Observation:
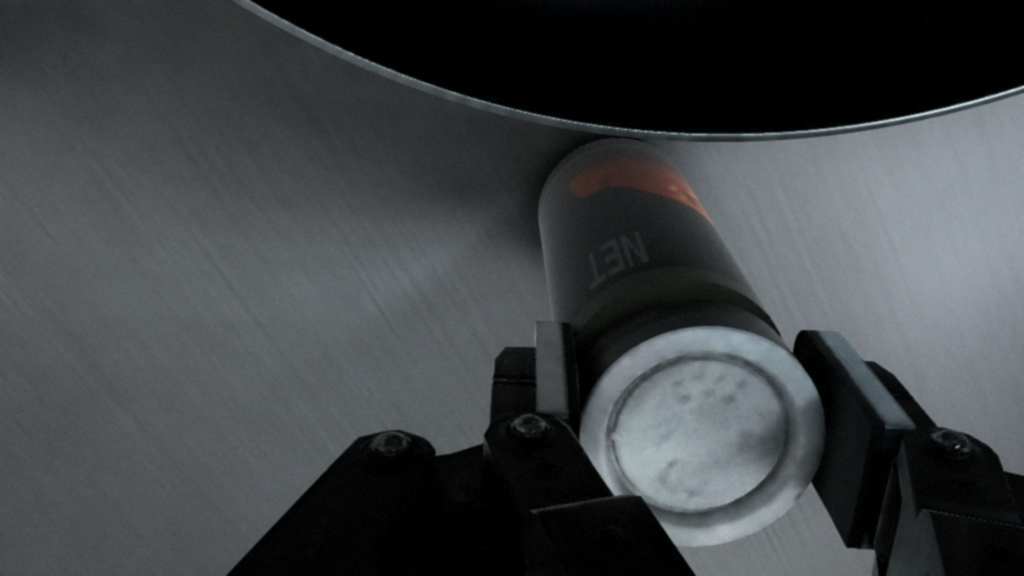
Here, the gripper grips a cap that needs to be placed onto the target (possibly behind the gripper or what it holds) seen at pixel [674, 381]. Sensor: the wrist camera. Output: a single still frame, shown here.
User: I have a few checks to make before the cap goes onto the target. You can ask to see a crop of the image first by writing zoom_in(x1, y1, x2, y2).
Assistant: zoom_in(450, 196, 830, 576)
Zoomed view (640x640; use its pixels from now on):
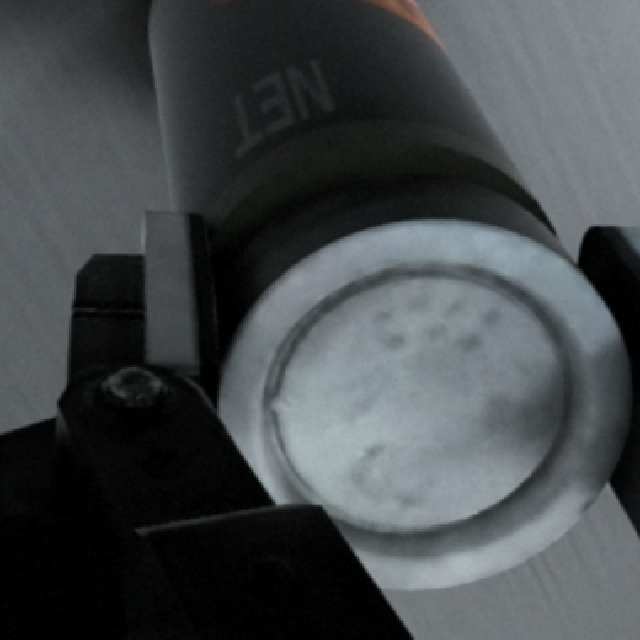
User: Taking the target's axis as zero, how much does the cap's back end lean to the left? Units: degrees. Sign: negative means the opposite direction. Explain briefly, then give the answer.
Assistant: Leading end at [397, 354]
10 mm back along its center line: [416, 402]
If it were straight, that would be at [415, 410]
The difference has a component of 2.9 px to the right
At about 10.26 px/mm, that's 2.9 / 10.26 = 0.3 mm
Its back end leans asin(0.3 / 10) = 2° that way, so its leading end points to the left
So: -2
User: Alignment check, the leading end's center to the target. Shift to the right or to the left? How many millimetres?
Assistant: 0.5 mm left
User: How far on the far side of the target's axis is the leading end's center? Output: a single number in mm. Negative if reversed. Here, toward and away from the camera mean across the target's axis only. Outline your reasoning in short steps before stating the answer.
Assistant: Leading end at [397, 354], target at [378, 312]
Gap along the axis ≈ 4.5 mm
Pushed straight on, it lands at [389, 331]
Its miss has a component of 21.6 px further from the camera
Scale that way ≈ 7.91 px/mm
Offset = 21.6 / 7.91 = 2.7 mm
So: 2.7
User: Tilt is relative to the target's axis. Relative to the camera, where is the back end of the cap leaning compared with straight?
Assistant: Toward the camera
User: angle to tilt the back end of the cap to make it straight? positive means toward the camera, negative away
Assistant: -5°
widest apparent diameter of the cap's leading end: 391 px
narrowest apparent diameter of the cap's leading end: 341 px
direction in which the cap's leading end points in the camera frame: [-0.01, -0.34, 0.94]
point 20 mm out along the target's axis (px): [414, 423]
